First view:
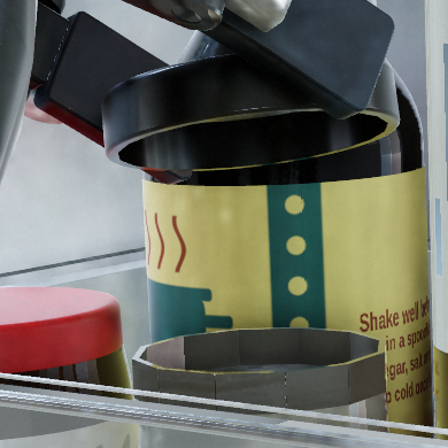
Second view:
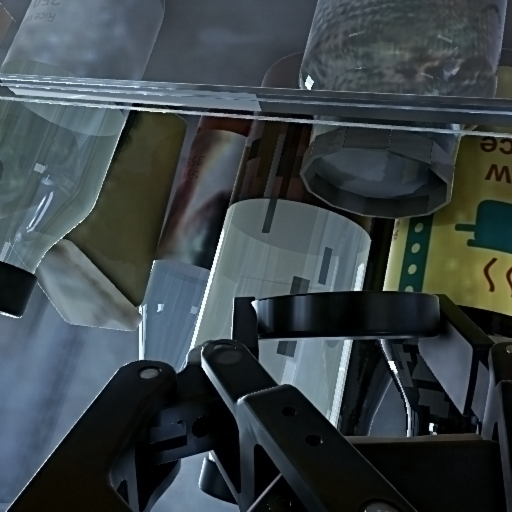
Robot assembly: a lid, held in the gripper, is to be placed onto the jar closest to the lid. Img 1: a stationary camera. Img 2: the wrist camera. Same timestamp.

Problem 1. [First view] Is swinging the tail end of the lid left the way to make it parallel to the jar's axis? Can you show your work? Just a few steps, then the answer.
Leading end at (252, 141)
10 mm back along its center line: (247, 92)
If it were straight, that would be at (250, 91)
The difference has a component of 3.7 px left
At about 5.04 px/mm, that's 3.7 / 5.04 = 0.7 mm
Its tail end leans asin(0.7 / 10) = 4° that way, so its leading end points right
Answer: No
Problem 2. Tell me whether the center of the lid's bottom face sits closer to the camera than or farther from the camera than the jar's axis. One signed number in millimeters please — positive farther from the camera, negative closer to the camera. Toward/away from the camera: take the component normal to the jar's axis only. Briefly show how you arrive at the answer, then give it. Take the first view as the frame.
The first view: leading end at (252, 141), jar at (260, 348)
The second view: leading end at (341, 300), jar at (373, 188)
Let g be the gap along the axis, d the offset away from the first view's camera, and s the offset to the right in the first view
s ≈ -0.1 mm
In the first view it looks 41.1 mm out along the axis: 0.98 g + 0.18 d = 41.1
In the second view it looks -2.6 mm across the axis (right is positive): 0.71 d - 0.7 s = -2.6
Solving: g = 42.6 mm, d = -3.8 mm
Answer: -3.8
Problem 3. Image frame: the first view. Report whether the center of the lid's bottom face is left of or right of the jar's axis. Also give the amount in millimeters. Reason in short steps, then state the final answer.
Leading end at (252, 141), jar at (260, 348)
Gap along the axis ≈ 42.5 mm
Pushed straight on, it lands at (259, 351)
Its miss has a component of 0.4 px left
Scale that way ≈ 4.93 px/mm
Offset = 0.4 / 4.93 = 0.1 mm
Answer: 0.1 mm left
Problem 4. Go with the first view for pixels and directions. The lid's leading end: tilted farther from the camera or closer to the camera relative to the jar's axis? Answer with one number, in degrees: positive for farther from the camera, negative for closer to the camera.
-16
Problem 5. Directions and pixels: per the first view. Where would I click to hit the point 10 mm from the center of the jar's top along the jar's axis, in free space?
(258, 299)
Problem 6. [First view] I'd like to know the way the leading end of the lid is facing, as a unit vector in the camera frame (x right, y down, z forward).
[0.10, 0.99, -0.11]
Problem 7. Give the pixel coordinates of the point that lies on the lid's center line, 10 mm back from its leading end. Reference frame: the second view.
(343, 332)
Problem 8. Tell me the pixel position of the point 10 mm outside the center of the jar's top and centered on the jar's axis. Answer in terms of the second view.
(367, 214)
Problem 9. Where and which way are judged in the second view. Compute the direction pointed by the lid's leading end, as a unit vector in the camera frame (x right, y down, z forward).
[-0.02, -0.98, 0.18]
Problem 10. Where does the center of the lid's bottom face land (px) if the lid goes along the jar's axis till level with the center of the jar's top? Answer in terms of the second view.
(366, 183)
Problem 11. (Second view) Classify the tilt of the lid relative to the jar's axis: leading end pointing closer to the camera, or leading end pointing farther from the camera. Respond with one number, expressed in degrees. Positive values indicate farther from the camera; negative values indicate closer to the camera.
-8
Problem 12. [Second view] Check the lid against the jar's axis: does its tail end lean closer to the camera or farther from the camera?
Farther
